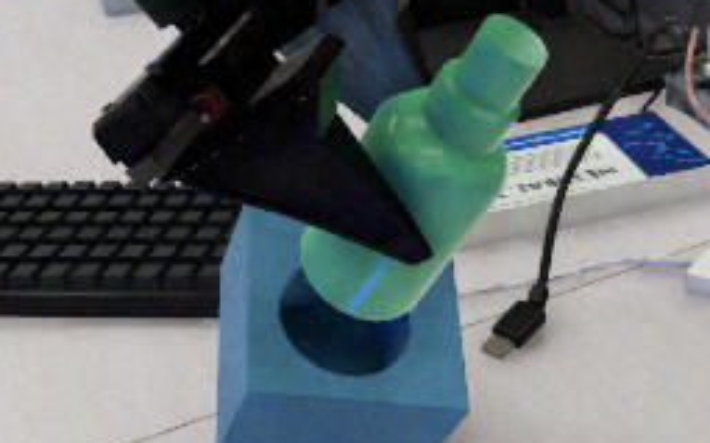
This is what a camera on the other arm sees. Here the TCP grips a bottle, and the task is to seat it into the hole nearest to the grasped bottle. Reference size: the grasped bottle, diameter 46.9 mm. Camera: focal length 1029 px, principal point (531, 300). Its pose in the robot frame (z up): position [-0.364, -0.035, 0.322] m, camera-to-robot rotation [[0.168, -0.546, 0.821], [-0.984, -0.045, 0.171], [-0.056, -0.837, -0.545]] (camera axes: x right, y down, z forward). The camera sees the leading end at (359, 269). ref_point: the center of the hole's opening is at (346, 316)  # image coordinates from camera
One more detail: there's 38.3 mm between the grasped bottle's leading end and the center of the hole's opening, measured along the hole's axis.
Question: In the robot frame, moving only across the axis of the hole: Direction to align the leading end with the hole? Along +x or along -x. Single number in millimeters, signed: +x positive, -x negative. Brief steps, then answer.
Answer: Move right ≈ 4.2 mm, along [0.00, -0.84, -0.54]
Move to the far side ≈ 6.5 mm, along [0.97, -0.14, 0.22]
x: 4.2 × 0.0 + 6.5 × 0.97 = 6.3 mm
=> 6.3
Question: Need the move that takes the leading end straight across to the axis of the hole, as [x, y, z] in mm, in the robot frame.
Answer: [6.3, -4.4, -0.8]
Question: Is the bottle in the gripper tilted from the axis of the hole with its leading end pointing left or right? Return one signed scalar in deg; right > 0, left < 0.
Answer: -4
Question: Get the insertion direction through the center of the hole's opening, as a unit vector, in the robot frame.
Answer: [0.26, 0.52, -0.81]
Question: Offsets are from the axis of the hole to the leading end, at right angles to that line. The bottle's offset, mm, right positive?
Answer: -4.2 mm
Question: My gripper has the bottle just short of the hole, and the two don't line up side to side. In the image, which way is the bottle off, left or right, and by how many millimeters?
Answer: Left, 4.2 mm
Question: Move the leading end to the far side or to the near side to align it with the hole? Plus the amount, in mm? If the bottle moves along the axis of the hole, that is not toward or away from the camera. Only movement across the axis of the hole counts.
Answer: far side, 6.5 mm
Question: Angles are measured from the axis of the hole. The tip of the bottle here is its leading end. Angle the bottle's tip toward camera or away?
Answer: away
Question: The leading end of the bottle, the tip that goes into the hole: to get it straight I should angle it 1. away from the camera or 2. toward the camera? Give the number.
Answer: 1
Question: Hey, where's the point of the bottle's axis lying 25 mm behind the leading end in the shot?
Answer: (389, 226)
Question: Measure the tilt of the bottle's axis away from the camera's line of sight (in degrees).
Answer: 46°
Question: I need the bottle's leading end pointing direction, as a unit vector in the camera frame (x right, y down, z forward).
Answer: [-0.51, 0.58, 0.63]
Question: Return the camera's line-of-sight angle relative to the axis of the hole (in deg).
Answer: 35°
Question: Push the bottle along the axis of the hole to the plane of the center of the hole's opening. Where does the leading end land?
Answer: (330, 323)
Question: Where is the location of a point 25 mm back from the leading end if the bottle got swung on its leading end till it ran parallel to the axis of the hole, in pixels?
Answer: (381, 230)
